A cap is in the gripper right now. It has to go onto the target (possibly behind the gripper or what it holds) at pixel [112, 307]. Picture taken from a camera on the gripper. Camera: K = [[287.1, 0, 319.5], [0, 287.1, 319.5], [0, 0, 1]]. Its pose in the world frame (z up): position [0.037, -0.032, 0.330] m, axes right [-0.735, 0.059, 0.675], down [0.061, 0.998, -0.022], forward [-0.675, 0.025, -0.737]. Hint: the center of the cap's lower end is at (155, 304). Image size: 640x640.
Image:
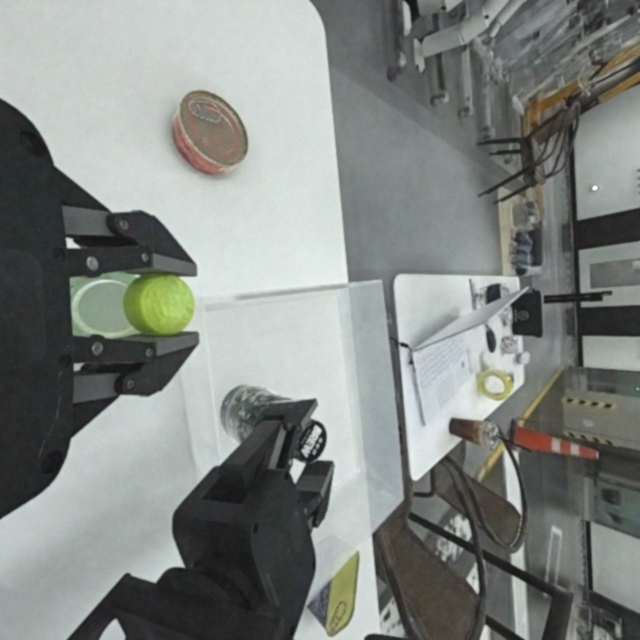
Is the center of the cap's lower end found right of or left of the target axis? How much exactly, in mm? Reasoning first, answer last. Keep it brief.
Leading end at (155, 304), target at (112, 307)
Gap along the axis ≈ 18.2 mm
Pushed straight on, it lands at (146, 306)
Its miss has a component of 34.8 px right
Scale that way ≈ 2.25 px/mm
Offset = 34.8 / 2.25 = 15.5 mm
=> right, 15.5 mm
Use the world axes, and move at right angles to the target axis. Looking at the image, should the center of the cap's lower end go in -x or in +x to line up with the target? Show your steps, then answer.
Move right ≈ -15.5 mm, along [-1.00, 0.08, 0.00]
Move down in the image ≈ 1.0 mm, along [0.08, 1.00, 0.00]
x: -15.5 × -1.0 + 1.0 × 0.08 = 15.6 mm
=> +x
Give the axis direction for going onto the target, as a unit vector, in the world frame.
[0.00, 0.00, -1.00]
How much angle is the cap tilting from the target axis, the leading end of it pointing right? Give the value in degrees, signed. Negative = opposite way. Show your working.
Leading end at (155, 304)
10 mm back along its center line: (168, 304)
If it were straight, that would be at (160, 303)
The difference has a component of 8.1 px right
At about 2.31 px/mm, that's 8.1 / 2.31 = 3.5 mm
Its rear end leans asin(3.5 / 10) = 20° that way, so its leading end points left
=> -20
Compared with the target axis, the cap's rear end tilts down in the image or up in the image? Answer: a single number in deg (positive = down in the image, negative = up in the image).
1
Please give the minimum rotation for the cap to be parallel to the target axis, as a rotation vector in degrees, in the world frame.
[3, 20, 0]
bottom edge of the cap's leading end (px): (154, 335)
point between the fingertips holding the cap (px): (174, 304)
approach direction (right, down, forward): [-0.68, 0.02, 0.74]
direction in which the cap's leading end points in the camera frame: [-0.89, -0.01, 0.45]
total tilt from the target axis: 21°
